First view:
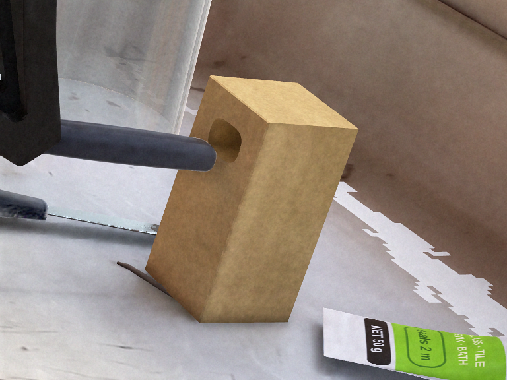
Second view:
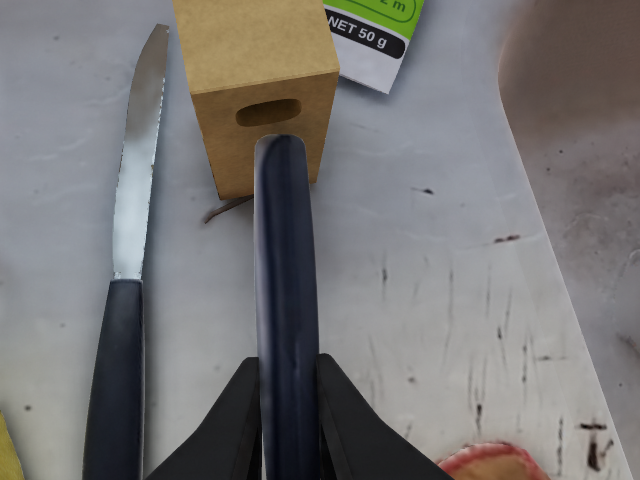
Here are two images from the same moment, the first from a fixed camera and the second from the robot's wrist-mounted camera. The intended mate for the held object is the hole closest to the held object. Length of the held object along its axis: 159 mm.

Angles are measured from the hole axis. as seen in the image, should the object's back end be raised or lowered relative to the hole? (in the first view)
it should be lowered.

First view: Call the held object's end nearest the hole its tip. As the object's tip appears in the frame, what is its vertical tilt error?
Tip tilted down

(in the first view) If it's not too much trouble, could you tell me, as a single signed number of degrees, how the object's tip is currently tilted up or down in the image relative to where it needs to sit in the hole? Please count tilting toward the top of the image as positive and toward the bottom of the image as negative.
-3°

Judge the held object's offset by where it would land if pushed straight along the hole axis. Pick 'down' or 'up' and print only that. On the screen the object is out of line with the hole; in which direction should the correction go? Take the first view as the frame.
up

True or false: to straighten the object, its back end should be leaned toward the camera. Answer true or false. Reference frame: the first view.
true
